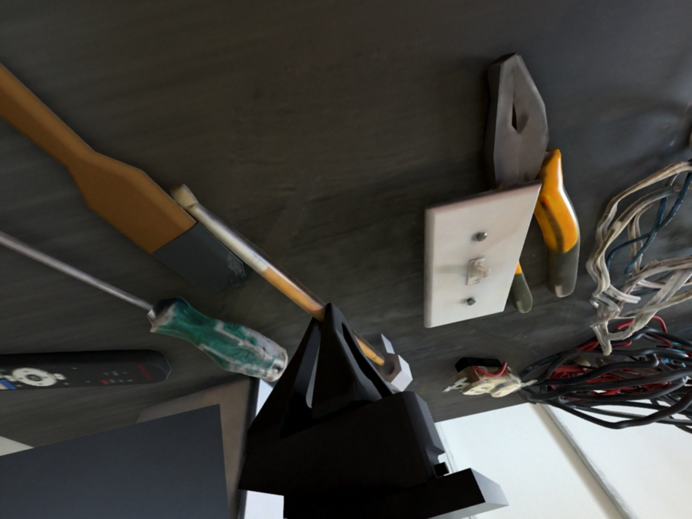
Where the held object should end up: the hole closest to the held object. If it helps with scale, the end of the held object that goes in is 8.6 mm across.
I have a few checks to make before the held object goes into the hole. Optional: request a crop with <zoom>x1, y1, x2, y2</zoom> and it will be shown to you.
<zoom>330, 320, 430, 420</zoom>
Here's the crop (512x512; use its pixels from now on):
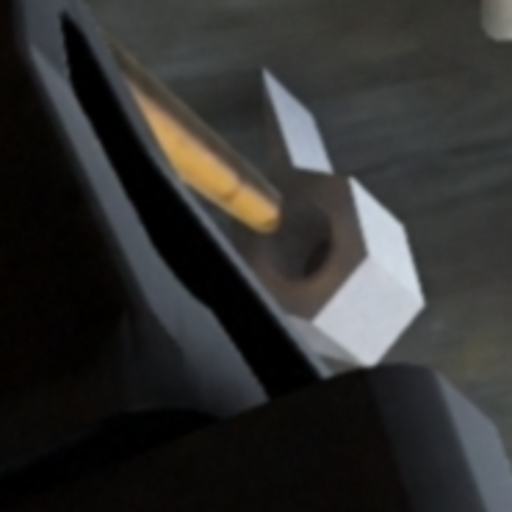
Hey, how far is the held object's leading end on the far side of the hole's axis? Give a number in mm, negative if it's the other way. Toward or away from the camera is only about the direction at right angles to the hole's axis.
6
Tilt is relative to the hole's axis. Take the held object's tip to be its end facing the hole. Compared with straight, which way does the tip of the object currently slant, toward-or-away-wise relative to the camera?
Away from the camera
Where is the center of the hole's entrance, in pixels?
(295,238)
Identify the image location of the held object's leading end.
(269,213)
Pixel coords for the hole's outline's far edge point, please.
(268,215)
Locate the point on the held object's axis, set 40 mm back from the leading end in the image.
(168,131)
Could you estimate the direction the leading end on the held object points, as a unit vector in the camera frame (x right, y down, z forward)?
[0.50, 0.60, 0.62]
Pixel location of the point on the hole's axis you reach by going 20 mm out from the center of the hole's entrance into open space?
(239,191)
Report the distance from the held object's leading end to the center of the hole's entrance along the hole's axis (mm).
2 mm
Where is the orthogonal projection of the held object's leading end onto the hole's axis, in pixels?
(290,234)
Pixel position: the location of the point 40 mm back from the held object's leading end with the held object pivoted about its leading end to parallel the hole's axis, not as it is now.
(151,112)
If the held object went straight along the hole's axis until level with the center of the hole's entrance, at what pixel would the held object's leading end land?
(274,218)
